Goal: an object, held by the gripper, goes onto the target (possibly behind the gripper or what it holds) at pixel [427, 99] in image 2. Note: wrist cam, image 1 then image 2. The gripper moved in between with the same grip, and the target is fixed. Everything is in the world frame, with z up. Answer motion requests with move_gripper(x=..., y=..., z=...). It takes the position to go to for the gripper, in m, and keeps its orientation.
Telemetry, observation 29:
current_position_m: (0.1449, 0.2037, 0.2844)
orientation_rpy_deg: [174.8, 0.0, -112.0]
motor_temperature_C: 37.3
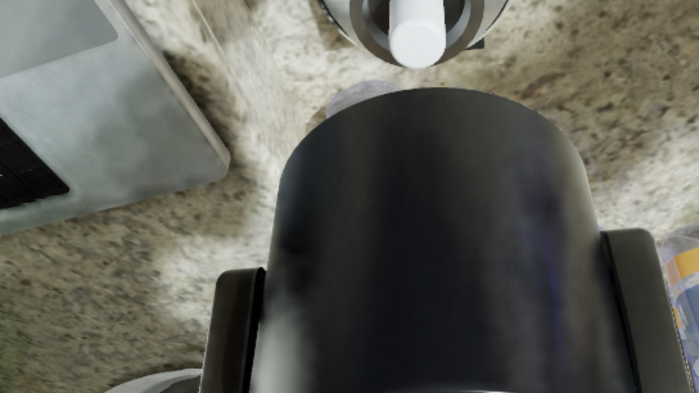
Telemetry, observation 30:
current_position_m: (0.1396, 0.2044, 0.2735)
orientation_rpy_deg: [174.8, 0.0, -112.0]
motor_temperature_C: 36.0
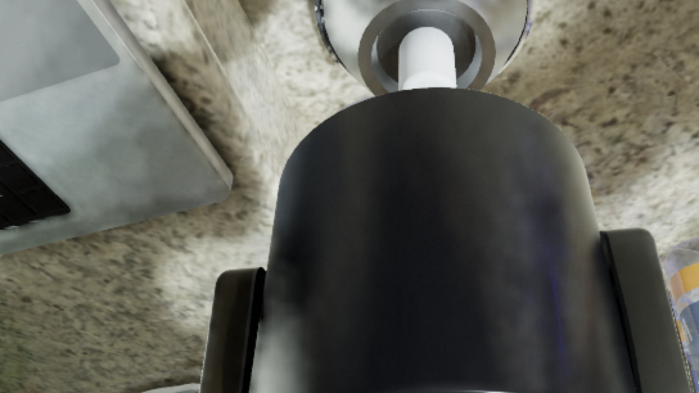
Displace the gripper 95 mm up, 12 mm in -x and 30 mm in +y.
move_gripper(x=0.1276, y=0.2344, z=0.3685)

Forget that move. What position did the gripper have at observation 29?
(0.1449, 0.2037, 0.2844)
